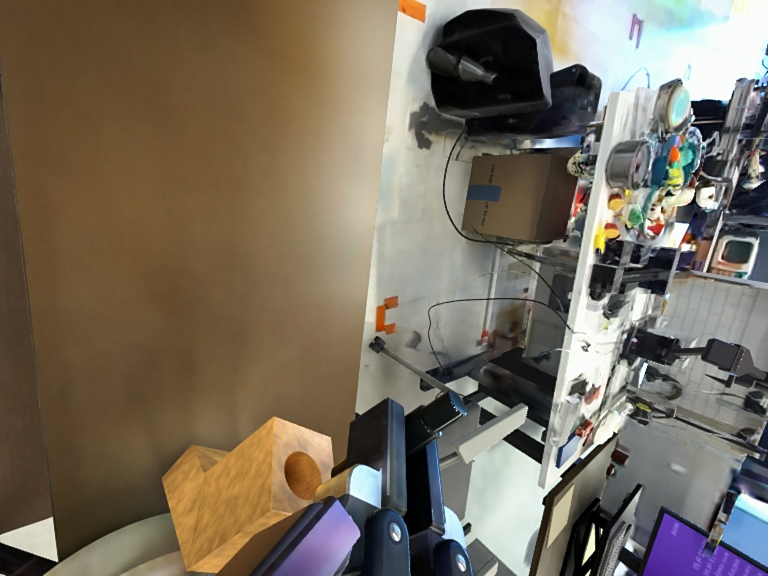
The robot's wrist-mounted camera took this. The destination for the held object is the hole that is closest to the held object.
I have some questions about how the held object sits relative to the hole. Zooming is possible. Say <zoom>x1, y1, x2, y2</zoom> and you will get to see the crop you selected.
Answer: <zoom>230, 366, 440, 576</zoom>
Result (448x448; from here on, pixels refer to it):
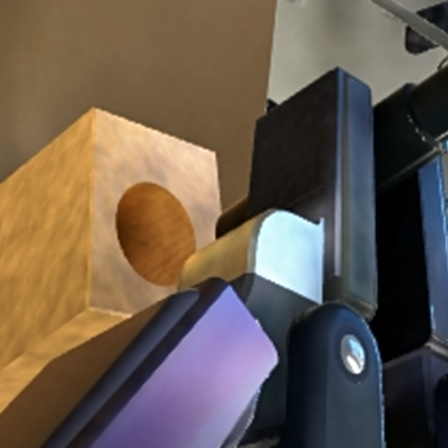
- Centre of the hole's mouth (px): x=157, y=232
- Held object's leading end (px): x=239, y=243
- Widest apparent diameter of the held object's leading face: 73 px
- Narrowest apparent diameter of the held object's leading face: 45 px
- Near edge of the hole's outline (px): x=123, y=253
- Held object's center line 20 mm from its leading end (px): x=319, y=189
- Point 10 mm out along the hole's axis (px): x=195, y=203
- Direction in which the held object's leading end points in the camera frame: [-0.72, 0.62, 0.31]

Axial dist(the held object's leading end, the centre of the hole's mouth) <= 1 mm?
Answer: No
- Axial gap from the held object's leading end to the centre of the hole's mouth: 0.0073 m
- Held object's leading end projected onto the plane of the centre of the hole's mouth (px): x=211, y=263

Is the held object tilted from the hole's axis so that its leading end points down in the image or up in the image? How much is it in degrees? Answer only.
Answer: 0.4 deg up

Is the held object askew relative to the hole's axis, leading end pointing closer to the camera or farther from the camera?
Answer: Farther

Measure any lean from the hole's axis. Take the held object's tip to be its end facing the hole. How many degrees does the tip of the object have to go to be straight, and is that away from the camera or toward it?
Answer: 1.5°, toward the camera

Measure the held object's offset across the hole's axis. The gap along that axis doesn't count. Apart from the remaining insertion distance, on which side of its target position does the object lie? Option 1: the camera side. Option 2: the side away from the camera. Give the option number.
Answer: 2
